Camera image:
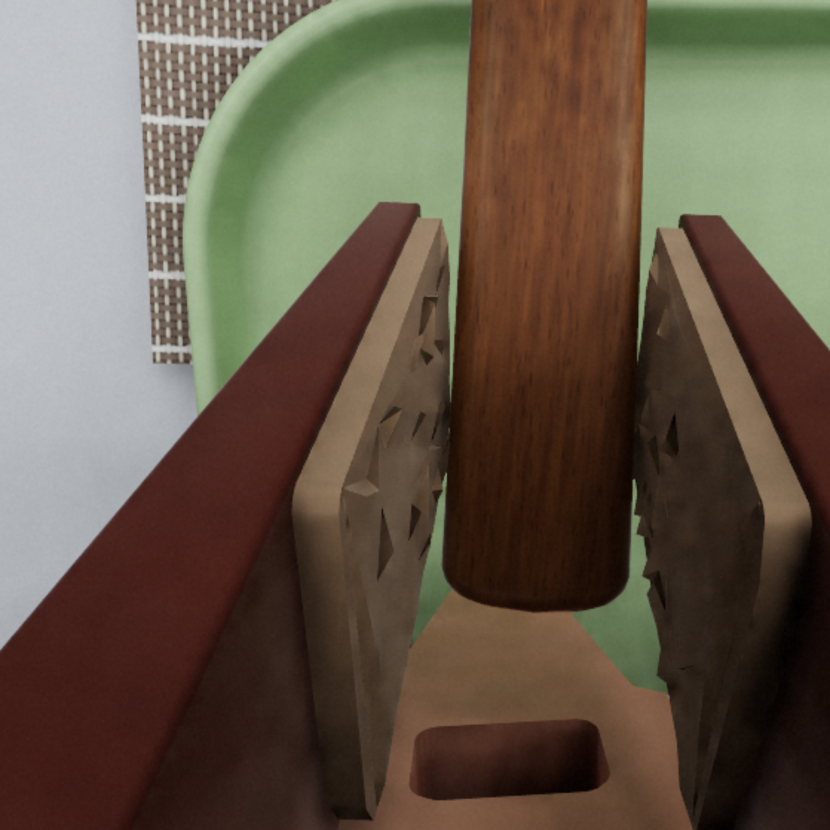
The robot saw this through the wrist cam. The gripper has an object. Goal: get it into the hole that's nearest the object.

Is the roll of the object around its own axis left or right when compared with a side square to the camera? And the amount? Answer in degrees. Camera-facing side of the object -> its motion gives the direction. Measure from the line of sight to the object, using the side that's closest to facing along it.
Right, 1 deg

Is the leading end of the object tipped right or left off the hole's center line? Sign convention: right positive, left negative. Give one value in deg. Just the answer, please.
-4

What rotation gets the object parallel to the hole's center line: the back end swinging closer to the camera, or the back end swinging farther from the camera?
Closer

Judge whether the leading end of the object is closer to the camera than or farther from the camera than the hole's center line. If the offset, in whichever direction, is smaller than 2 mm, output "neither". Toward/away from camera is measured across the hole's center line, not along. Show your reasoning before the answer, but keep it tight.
Leading end at [535, 602], hole at [508, 756]
Gap along the axis ≈ 15.6 mm
Pushed straight in, it lands at [539, 757]
Its miss has a component of 1.6 px closer to the camera
Scale that way ≈ 6.16 px/mm
Offset = 1.6 / 6.16 = 0.3 mm
Answer: neither

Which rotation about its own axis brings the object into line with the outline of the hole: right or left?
Right

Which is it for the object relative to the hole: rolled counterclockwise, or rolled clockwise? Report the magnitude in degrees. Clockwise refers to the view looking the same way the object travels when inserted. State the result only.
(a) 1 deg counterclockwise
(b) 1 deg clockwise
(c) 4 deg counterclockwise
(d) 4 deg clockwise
d

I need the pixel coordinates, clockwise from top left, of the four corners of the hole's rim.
[416, 727], [595, 717], [614, 789], [405, 802]

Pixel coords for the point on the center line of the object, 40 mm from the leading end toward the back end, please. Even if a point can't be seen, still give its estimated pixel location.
[552, 159]

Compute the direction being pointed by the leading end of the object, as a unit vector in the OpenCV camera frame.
[-0.04, 1.00, 0.08]

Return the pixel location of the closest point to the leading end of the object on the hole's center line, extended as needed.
[504, 602]
